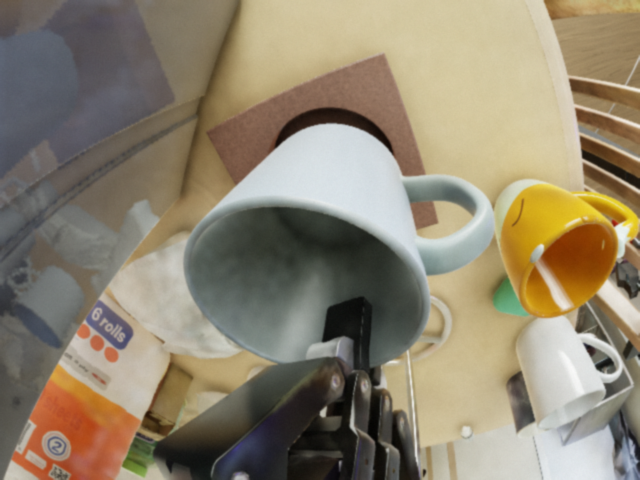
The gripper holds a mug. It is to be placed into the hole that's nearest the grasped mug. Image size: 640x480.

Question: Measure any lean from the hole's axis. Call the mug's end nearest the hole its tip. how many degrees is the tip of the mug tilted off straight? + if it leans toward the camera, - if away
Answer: +4.8°
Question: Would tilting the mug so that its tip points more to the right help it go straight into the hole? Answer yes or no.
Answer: no
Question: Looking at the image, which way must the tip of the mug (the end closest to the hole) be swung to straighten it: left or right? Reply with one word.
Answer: left
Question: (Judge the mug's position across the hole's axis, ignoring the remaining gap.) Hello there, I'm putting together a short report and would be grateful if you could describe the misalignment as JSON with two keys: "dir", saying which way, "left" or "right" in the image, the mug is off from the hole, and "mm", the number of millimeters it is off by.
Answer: {"dir": "right", "mm": 4}
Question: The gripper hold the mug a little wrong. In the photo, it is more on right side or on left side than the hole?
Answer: Right side
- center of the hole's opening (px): (331, 173)
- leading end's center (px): (334, 189)
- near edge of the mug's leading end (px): (346, 124)
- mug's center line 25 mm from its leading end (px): (327, 212)
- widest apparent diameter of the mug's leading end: 136 px
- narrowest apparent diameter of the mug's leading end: 118 px
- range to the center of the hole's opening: 19.6 cm
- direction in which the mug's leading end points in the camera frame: [0.18, -0.61, 0.77]
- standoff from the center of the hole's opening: 25 mm
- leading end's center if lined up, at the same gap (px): (327, 188)
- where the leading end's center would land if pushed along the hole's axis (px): (337, 173)
